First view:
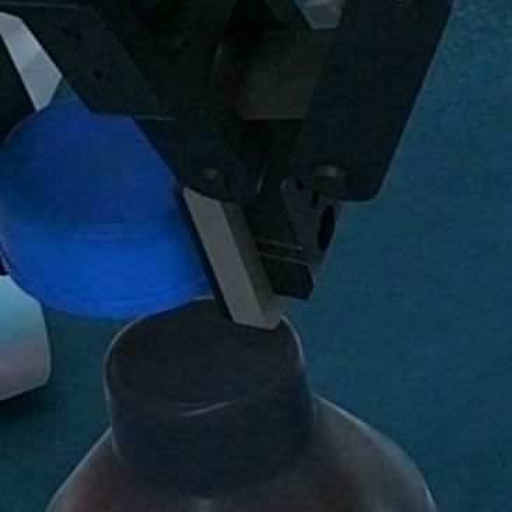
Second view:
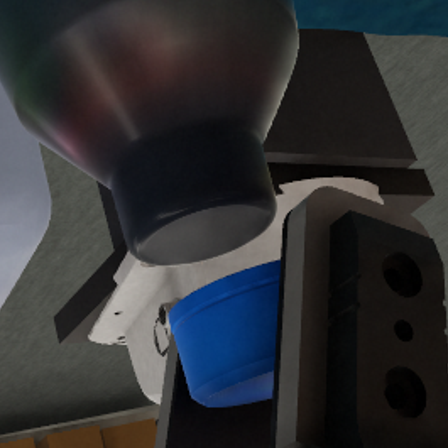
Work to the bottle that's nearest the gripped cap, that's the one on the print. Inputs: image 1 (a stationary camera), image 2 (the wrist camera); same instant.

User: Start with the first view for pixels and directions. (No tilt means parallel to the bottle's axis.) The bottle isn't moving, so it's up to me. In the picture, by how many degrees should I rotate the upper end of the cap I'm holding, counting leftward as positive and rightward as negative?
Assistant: 4°

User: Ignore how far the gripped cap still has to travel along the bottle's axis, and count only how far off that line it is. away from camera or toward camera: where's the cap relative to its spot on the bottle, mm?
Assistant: away from camera, 7.4 mm

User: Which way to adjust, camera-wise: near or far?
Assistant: Near.

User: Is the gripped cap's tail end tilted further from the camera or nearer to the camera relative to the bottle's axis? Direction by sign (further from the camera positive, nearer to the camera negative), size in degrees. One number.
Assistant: -2

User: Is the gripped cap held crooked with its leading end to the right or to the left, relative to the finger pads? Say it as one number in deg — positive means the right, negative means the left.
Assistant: 0

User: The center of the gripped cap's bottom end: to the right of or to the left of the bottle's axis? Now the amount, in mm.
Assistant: 7.5 mm left

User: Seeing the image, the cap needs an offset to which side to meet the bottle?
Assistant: The right
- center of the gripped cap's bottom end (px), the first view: (124, 241)
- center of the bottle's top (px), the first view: (199, 349)
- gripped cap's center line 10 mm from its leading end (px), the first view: (118, 184)
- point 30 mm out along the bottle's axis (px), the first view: (167, 176)
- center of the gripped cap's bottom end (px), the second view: (272, 289)
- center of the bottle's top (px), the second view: (206, 235)
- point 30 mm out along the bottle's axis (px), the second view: (256, 400)
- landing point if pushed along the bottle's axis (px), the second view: (245, 206)
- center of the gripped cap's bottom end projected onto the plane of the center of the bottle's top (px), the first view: (140, 328)
